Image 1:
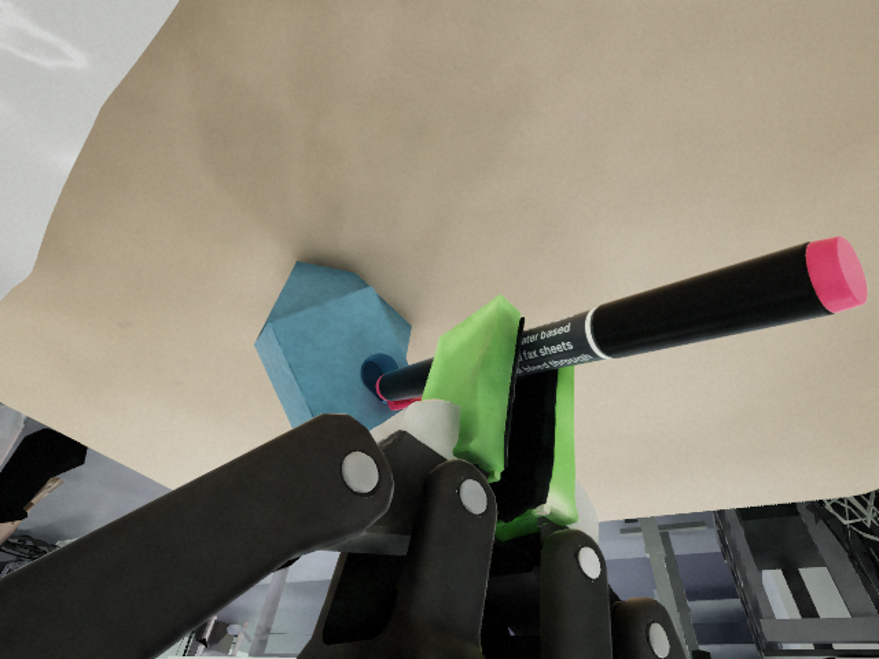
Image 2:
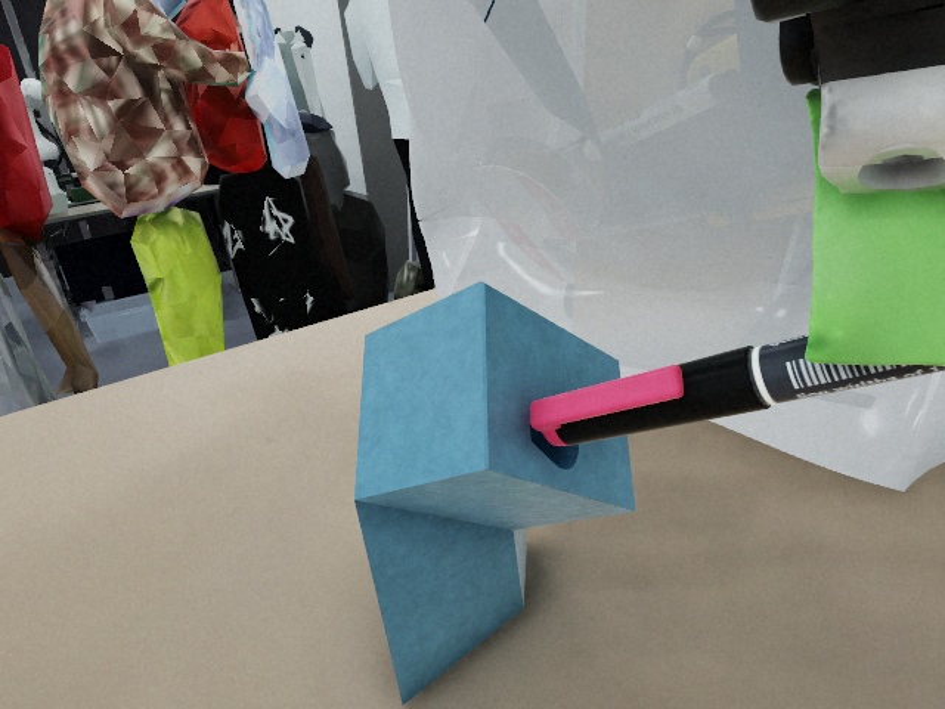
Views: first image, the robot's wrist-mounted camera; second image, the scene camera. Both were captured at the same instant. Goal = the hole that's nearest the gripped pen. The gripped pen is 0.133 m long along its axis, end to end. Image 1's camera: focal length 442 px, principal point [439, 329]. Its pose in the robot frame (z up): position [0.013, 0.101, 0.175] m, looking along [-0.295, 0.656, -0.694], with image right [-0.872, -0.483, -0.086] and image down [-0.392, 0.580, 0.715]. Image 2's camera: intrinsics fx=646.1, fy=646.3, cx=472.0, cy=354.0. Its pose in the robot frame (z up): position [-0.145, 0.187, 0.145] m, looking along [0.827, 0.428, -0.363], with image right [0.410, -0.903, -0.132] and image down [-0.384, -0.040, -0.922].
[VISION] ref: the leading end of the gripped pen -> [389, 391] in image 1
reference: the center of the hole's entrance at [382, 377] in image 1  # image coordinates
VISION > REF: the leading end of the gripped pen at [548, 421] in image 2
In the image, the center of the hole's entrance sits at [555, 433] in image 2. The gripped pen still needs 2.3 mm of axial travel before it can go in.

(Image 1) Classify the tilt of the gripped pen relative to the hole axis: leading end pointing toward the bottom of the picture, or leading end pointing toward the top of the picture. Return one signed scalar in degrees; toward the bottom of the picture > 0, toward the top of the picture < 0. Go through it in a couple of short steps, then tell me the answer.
Leading end at [389, 391]
50 mm back along its center line: [468, 373]
If it were straight, that would be at [460, 371]
The difference has a component of 3.6 px toward the bottom of the picture
At about 3.63 px/mm, that's 3.6 / 3.63 = 1.0 mm
Its rear end leans asin(1.0 / 50) = 1° that way, so its leading end points toward the top of the picture
Answer: -1
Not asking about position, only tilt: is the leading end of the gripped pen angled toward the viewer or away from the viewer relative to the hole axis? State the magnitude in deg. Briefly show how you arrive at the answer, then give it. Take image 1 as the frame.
Leading end at [389, 391]
50 mm back along its center line: [468, 373]
If it were straight, that would be at [460, 371]
The difference has a component of 7.3 px away from the viewer
At about 3.01 px/mm, that's 7.3 / 3.01 = 2.4 mm
Its rear end leans asin(2.4 / 50) = 3° that way, so its leading end points toward the viewer
Answer: 3° toward
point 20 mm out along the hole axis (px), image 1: [404, 369]
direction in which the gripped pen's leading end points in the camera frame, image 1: [-0.53, 0.22, 0.82]
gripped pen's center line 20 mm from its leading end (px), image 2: [630, 403]
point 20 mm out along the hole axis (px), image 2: [635, 412]
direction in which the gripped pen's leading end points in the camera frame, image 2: [-0.73, 0.25, 0.64]
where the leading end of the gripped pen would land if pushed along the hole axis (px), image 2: [539, 424]
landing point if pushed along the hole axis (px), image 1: [387, 392]
